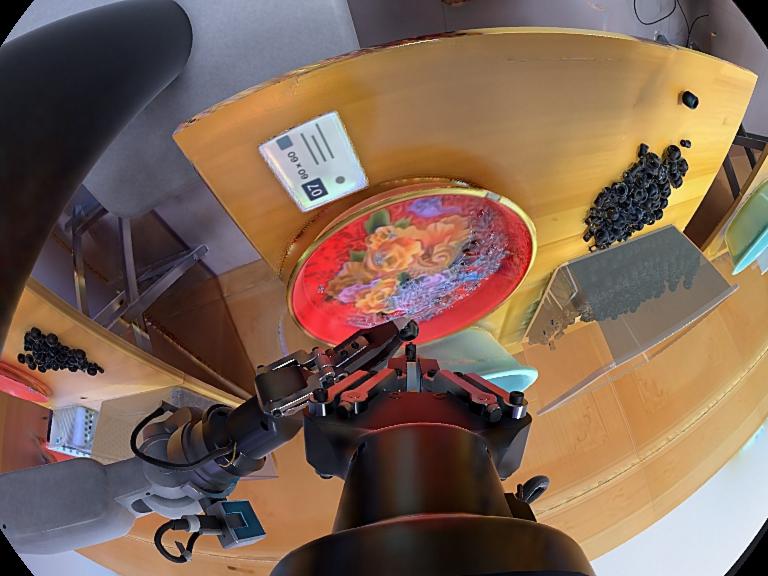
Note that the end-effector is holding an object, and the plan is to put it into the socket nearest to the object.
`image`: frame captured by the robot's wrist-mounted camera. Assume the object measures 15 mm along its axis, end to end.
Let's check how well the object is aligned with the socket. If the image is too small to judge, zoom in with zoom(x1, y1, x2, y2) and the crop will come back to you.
zoom(370, 300, 470, 400)
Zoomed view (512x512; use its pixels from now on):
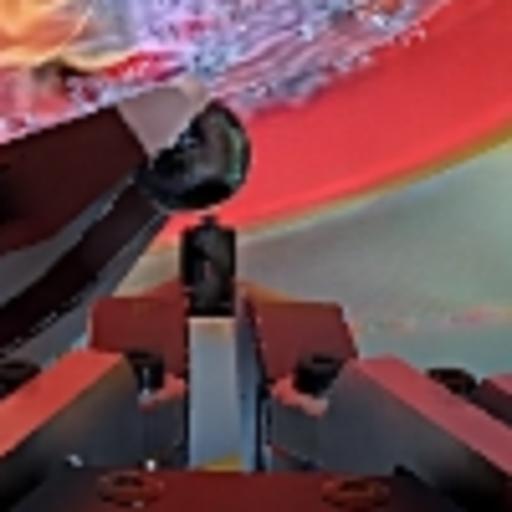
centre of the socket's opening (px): (203, 195)
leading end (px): (209, 215)
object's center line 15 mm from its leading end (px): (207, 318)
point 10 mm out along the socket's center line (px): (220, 256)
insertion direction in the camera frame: [-0.21, -0.81, 0.55]
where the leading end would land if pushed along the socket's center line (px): (202, 189)
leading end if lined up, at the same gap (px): (210, 221)

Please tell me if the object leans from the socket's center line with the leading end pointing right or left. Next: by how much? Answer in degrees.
right, 17°
